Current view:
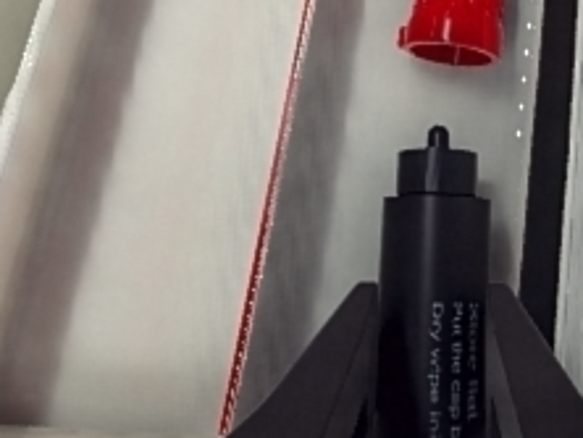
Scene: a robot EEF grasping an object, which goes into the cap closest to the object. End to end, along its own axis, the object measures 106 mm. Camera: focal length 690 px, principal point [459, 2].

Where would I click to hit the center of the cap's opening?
[451, 55]
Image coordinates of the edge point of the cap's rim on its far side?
[449, 64]
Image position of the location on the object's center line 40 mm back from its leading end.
[431, 385]
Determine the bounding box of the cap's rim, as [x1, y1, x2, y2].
[409, 43, 491, 65]
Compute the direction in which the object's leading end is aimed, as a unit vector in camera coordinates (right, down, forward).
[0.02, -0.94, 0.34]
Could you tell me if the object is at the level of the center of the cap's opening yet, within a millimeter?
No
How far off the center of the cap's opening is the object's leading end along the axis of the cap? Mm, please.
13.0 mm
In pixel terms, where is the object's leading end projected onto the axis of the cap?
[441, 126]
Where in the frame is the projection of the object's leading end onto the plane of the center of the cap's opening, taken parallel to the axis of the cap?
[449, 52]
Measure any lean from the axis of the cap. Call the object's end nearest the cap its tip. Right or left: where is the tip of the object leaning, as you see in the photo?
left
